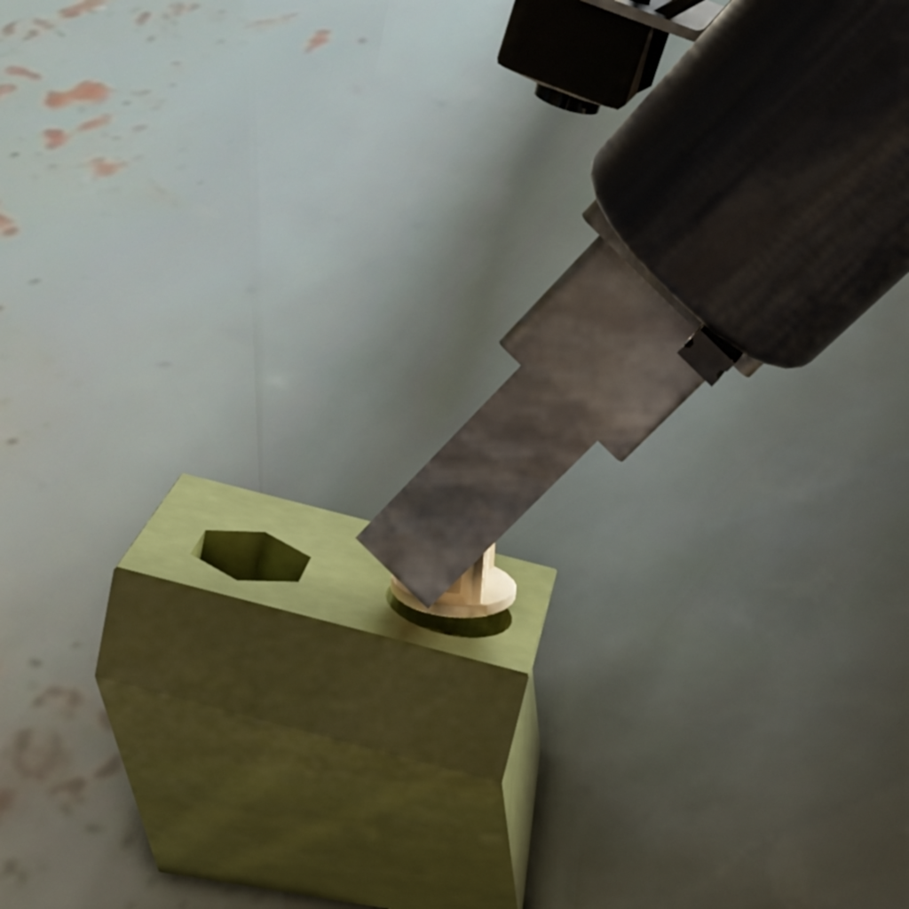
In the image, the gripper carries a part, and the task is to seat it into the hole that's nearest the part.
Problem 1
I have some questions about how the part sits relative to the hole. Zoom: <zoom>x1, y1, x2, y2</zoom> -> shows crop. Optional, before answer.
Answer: <zoom>350, 440, 580, 670</zoom>
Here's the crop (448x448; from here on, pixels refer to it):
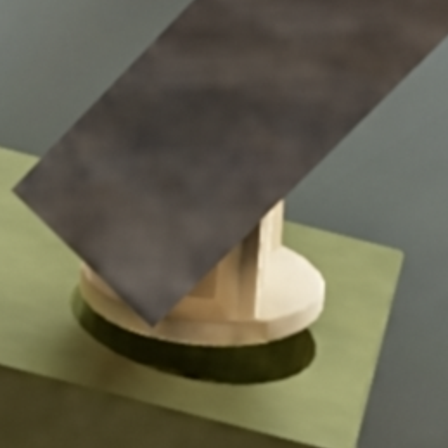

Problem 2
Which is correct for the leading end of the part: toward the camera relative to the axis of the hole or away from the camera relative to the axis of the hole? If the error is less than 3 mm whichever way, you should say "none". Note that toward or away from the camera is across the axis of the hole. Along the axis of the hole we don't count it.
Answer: toward

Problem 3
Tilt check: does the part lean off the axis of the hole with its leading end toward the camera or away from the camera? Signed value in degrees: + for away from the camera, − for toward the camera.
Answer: -1

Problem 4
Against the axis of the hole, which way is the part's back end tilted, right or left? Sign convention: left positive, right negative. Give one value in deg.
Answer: 7

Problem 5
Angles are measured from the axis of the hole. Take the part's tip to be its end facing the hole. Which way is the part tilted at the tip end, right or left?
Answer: Right
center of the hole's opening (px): (193, 324)
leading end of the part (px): (200, 296)
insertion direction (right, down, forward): [-0.21, 0.91, 0.36]
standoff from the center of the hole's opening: 5 mm
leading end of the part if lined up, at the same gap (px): (203, 281)
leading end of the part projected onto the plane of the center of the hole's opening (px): (190, 340)
